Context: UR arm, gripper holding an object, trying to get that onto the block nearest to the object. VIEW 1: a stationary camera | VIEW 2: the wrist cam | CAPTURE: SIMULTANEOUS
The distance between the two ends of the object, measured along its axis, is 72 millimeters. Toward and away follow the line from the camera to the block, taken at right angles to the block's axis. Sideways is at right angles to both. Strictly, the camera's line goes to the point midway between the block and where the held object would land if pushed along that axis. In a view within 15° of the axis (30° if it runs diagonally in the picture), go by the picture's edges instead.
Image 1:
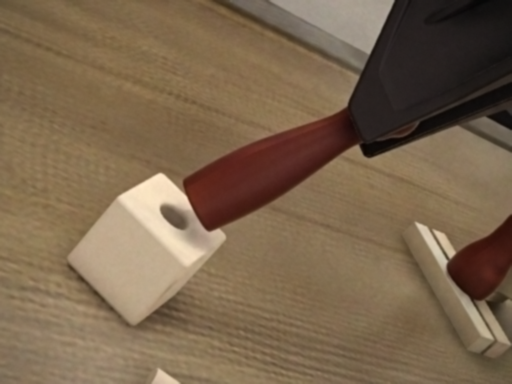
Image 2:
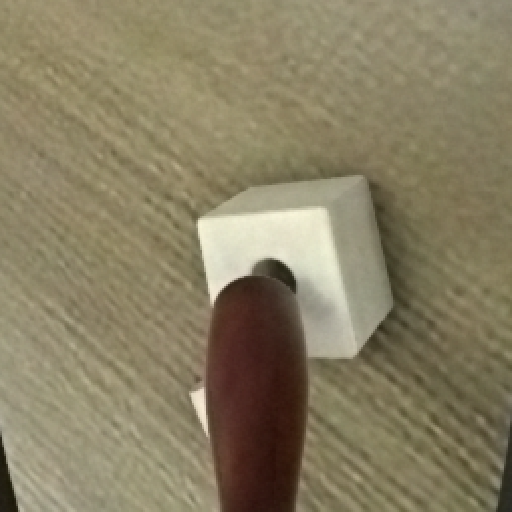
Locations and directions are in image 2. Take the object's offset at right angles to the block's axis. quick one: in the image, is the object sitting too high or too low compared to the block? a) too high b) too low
b
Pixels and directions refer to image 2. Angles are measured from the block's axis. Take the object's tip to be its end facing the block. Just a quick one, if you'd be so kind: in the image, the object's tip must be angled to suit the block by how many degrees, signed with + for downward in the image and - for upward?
+28°
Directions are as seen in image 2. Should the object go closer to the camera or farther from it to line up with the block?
Closer
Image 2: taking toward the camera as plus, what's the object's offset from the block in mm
-2 mm
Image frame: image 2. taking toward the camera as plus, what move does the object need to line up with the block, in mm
+2 mm
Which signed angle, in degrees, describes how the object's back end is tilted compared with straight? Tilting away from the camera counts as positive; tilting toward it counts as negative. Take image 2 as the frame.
-7°
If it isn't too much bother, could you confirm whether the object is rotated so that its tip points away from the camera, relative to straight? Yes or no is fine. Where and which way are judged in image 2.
Yes
